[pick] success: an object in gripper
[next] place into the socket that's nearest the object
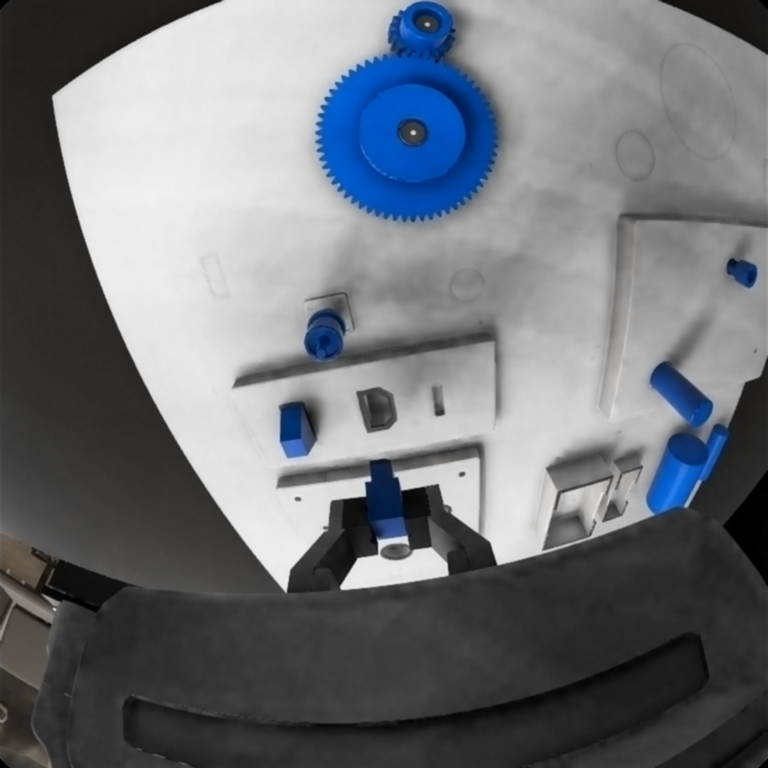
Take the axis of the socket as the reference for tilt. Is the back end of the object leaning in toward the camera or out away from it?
away

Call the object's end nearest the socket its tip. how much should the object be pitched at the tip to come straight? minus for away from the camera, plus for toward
-15°

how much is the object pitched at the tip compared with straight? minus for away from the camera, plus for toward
+15°

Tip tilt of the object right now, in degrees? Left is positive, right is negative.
+2°

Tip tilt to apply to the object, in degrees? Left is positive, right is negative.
-2°

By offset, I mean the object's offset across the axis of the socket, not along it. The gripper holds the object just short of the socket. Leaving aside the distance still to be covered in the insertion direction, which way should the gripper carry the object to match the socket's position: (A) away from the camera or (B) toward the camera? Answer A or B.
B
